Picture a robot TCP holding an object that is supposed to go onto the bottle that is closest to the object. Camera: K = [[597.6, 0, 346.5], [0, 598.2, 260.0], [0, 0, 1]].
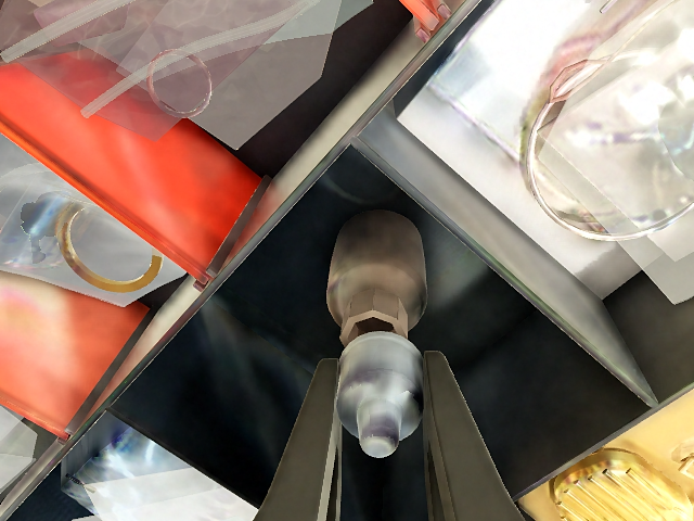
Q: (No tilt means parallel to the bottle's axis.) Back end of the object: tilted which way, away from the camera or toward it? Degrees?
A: Toward the camera, 4°

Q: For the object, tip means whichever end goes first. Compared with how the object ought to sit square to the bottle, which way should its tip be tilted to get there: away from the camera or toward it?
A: Toward it

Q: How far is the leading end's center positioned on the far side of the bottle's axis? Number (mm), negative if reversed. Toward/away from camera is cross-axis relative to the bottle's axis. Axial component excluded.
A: 5.9

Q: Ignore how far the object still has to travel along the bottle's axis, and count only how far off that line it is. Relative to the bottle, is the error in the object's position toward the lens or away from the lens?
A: Away from the lens

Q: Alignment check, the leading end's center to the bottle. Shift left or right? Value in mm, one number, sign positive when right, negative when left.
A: -2.1

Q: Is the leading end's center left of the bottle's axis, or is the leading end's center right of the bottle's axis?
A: right

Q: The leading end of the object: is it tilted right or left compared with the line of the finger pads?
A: right

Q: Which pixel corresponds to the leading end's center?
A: (382, 368)

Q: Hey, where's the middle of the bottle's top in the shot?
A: (373, 338)

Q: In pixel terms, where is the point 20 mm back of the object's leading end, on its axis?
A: (379, 438)

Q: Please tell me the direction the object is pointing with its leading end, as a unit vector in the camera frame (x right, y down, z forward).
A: [0.07, -0.40, 0.91]

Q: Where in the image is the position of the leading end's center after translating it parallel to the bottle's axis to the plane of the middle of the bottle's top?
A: (382, 364)
